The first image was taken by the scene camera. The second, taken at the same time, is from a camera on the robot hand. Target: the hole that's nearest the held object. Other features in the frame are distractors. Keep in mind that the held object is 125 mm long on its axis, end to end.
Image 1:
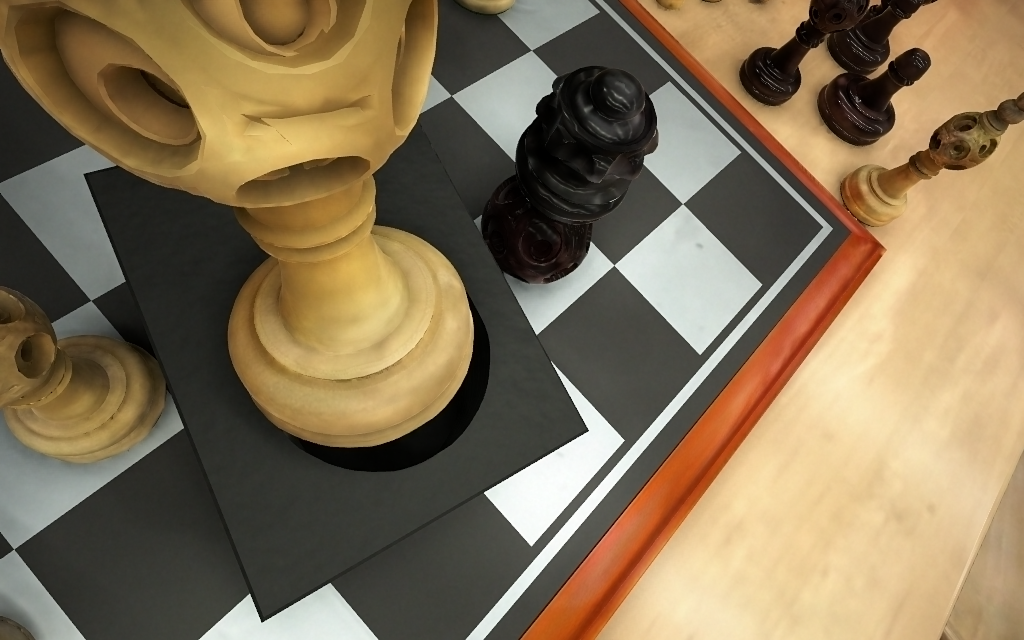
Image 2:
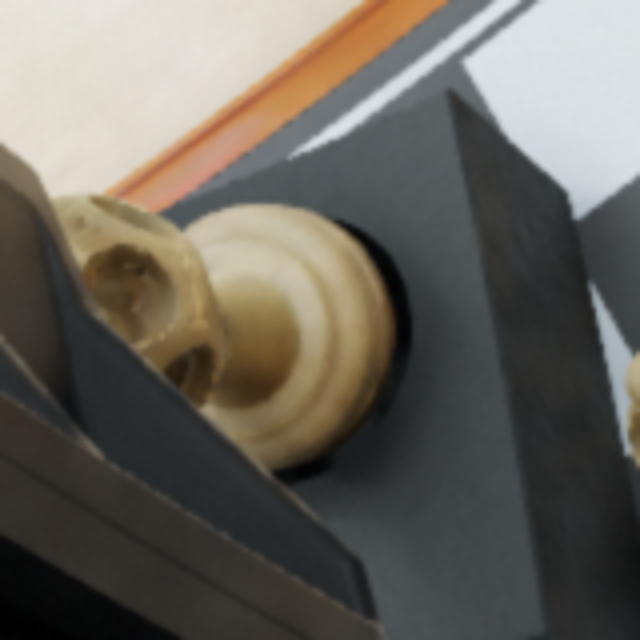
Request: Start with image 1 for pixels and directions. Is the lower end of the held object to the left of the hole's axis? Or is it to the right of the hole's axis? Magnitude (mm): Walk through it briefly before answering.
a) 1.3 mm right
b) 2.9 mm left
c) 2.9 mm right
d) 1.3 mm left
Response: Leading end at (364,341), hole at (381,353)
Gap along the axis ≈ 7.6 mm
Pushed straight in, it lands at (364,353)
Its miss has a component of 16.6 px to the left
Scale that way ≈ 5.8 px/mm
Offset = 16.6 / 5.8 = 2.9 mm
So: b
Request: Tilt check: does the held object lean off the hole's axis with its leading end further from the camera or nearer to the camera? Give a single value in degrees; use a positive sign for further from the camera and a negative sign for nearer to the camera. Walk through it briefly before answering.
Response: If it were straight, the held object would be seen about 17° from end-on
It's seen about 32° from end-on
Its tail end leans 32 - 17 = 15° further from the camera, so its leading end points nearer to the camera
So: -15
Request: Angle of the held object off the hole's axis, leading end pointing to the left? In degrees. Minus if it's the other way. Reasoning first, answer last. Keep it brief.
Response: Leading end at (364,341)
50 mm back along its center line: (258,37)
If it were straight, that would be at (359,153)
The difference has a component of 114.2 px to the left
At about 13.56 px/mm, that's 114.2 / 13.56 = 8.4 mm
Its tail end leans asin(8.4 / 50) = 10° that way, so its leading end points to the right
So: -10
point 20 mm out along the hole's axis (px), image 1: (384,316)
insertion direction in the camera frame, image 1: [-0.25, 0.32, 0.91]
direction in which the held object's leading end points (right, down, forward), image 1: [-0.07, 0.54, 0.84]
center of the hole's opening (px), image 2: (280,351)
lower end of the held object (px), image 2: (270,338)
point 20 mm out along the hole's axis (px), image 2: (206,311)
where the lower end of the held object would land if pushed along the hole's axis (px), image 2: (297,353)
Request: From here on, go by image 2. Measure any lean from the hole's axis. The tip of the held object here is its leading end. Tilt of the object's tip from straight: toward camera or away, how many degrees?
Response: Away, 13°
